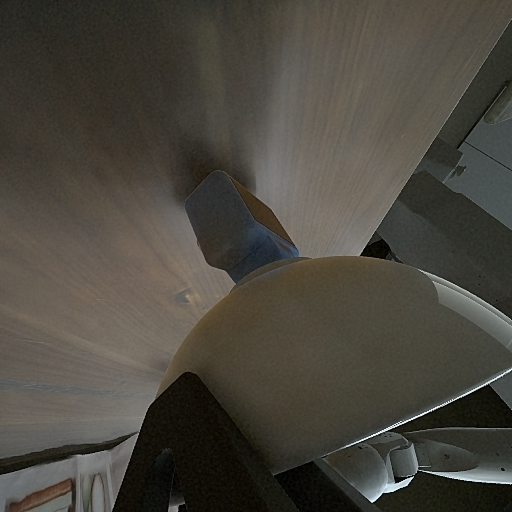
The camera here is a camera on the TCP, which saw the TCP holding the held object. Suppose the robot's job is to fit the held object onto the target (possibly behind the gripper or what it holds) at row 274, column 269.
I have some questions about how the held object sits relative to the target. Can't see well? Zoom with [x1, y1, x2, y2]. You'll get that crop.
[180, 190, 470, 480]
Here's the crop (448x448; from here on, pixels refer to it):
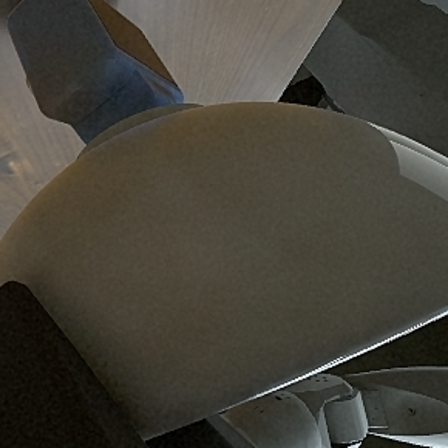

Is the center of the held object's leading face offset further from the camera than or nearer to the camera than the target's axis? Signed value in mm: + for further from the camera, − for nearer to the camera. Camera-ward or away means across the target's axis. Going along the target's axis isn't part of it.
+2

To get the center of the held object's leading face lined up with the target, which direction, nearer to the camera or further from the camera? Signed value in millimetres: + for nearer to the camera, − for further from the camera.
+2

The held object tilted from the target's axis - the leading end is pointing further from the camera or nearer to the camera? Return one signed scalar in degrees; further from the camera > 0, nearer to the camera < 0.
+4

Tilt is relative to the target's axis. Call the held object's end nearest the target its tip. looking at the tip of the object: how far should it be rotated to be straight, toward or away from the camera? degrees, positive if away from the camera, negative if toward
-4°

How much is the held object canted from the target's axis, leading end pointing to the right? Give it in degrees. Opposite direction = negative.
+6

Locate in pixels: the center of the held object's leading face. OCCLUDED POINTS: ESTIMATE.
[147, 151]

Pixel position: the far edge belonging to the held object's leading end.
[161, 175]

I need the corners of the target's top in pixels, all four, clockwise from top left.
[91, 149], [154, 98], [180, 112], [123, 156]

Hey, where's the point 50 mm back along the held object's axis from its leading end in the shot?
[209, 298]

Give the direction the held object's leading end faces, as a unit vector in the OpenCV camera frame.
[-0.31, -0.77, 0.55]

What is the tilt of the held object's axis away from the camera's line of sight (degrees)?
65°

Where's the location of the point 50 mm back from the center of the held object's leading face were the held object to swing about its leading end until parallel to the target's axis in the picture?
[226, 290]

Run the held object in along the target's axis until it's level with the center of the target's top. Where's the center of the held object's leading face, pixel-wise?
[137, 132]
